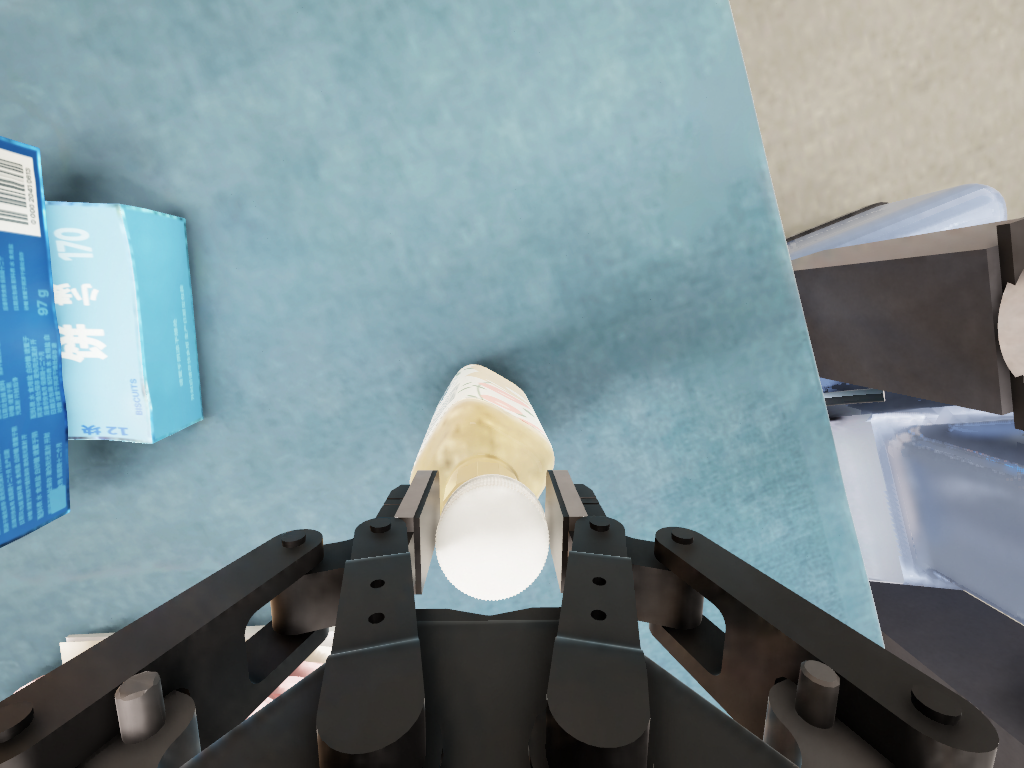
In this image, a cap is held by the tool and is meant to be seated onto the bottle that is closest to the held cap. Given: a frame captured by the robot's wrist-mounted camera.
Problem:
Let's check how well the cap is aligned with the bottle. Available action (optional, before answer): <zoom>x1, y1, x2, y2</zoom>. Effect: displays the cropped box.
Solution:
<zoom>380, 430, 560, 610</zoom>
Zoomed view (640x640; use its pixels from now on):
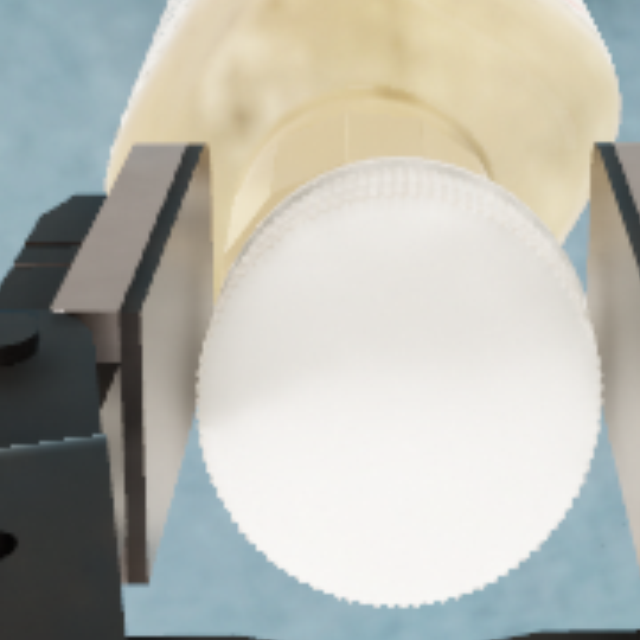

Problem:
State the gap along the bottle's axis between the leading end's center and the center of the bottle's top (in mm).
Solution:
9

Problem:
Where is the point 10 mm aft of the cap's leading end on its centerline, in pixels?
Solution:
[400, 373]

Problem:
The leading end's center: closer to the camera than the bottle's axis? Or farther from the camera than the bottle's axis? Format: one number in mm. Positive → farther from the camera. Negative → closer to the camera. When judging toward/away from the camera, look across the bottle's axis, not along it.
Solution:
0

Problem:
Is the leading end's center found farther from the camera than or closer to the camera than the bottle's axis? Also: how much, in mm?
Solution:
0 mm

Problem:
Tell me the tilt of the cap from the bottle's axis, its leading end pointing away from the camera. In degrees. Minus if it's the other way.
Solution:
+15.2

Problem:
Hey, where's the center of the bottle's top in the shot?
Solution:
[369, 305]

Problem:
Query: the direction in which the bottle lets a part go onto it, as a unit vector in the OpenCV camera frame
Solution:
[-0.07, -0.17, 0.98]

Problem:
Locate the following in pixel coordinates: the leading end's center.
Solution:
[401, 348]

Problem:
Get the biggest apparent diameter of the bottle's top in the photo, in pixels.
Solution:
306

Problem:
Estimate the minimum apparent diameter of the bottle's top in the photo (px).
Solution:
281

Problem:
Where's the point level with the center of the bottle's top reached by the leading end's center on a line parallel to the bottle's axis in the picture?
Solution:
[398, 305]

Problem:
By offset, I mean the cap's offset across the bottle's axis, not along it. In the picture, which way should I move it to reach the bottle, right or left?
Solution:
left

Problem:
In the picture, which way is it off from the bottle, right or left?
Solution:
right

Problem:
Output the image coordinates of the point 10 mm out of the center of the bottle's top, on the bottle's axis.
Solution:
[370, 351]
